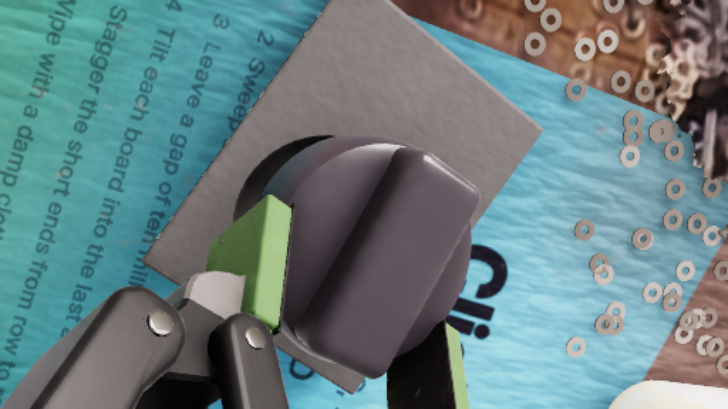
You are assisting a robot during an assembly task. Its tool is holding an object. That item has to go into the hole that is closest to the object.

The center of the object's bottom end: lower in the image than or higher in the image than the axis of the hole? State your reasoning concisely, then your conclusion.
Leading end at x=351, y=243, hole at x=326, y=227
Gap along the axis ≈ 37.4 mm
Pushed straight in, it lands at x=332, y=222
Its miss has a component of 5.1 px up in the image
Scale that way ≈ 2.89 px/mm
Offset = 5.1 / 2.89 = 1.8 mm
Answer: Higher
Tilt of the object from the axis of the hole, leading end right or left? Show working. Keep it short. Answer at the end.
Leading end at x=351, y=243
30 mm back along its center line: x=404, y=269
If it were straight, that would be at x=374, y=267
The difference has a component of 31.3 px right
At about 4.04 px/mm, that's 31.3 / 4.04 = 7.7 mm
Its tail end leans asin(7.7 / 30) = 15° that way, so its leading end points left
Answer: Left
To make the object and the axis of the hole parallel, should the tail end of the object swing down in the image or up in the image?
Up
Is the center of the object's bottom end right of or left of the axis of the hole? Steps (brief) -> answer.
Leading end at x=351, y=243, hole at x=326, y=227
Gap along the axis ≈ 37.4 mm
Pushed straight in, it lands at x=332, y=222
Its miss has a component of 5.8 px right
Scale that way ≈ 2.9 px/mm
Offset = 5.8 / 2.9 = 2.0 mm
Answer: Right
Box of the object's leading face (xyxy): [245, 134, 443, 347]
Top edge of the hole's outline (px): x=325, y=135
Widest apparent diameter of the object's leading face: 219 px
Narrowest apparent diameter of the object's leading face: 192 px
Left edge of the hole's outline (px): x=232, y=231
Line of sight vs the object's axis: 28 degrees
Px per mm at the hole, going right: 2.9
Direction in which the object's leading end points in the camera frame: [-0.45, -0.15, 0.88]
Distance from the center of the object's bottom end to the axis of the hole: 2.7 mm
